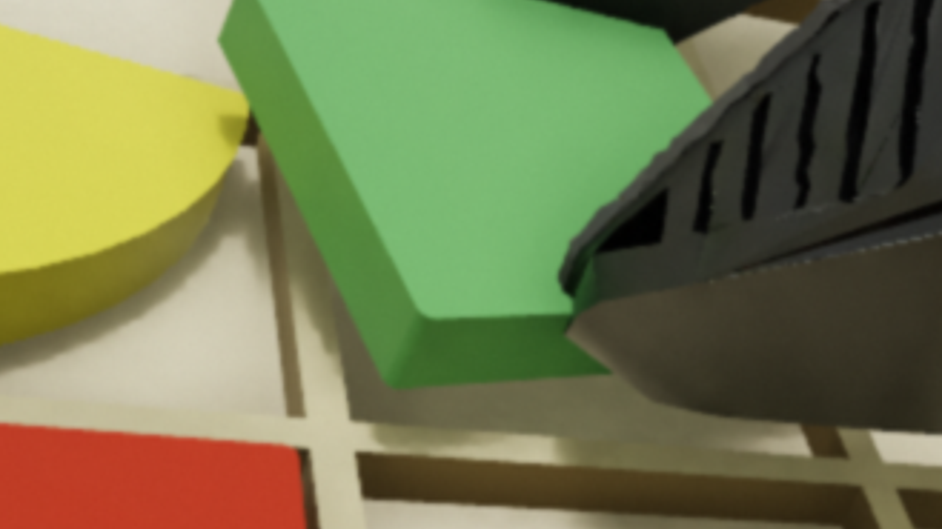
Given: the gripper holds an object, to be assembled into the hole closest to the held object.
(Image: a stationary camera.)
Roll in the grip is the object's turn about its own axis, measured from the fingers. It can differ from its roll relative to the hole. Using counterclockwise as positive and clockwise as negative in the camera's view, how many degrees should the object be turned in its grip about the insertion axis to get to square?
-15°
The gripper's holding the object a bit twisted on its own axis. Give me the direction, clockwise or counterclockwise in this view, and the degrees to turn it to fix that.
Clockwise, 15°
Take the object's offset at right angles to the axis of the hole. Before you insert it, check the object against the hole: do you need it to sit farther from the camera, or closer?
Farther
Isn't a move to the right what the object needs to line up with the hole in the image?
Yes
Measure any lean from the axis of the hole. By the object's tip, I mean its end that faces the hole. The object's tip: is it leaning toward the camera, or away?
away
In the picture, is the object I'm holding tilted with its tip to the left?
Yes
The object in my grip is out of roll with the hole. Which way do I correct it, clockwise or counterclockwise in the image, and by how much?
Clockwise, by 17°.
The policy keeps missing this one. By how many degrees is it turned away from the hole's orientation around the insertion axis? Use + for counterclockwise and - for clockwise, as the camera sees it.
17°
